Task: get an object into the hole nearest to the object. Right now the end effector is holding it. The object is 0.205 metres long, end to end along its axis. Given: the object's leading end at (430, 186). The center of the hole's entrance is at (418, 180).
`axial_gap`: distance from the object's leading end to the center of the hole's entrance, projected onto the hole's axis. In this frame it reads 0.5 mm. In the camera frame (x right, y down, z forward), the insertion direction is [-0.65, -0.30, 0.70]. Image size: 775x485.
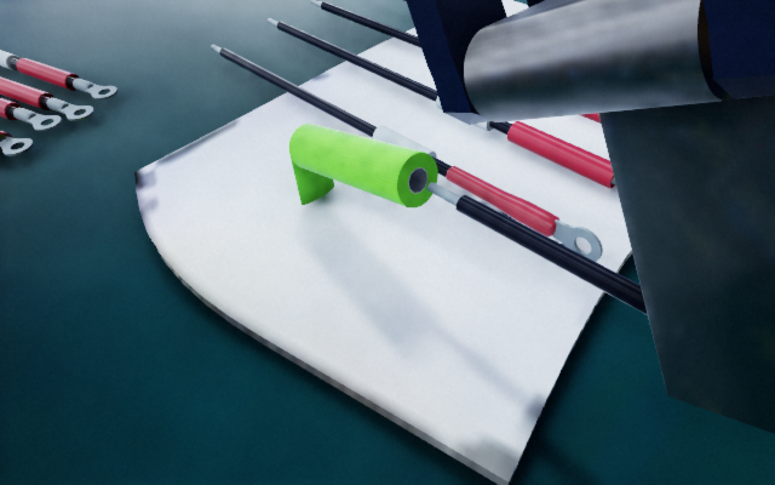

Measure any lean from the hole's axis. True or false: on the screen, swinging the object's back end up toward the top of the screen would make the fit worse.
False

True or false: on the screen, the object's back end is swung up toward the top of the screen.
False

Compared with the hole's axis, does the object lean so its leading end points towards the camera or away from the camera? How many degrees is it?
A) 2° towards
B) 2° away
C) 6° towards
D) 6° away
C

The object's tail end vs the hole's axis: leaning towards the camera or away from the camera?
Away

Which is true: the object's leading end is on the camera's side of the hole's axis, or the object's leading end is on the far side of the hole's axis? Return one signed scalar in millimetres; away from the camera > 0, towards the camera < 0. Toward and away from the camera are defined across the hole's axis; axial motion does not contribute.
4.2
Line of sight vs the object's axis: 54°
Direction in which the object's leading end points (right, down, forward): [-0.67, -0.45, 0.59]
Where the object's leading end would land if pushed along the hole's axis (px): (429, 186)
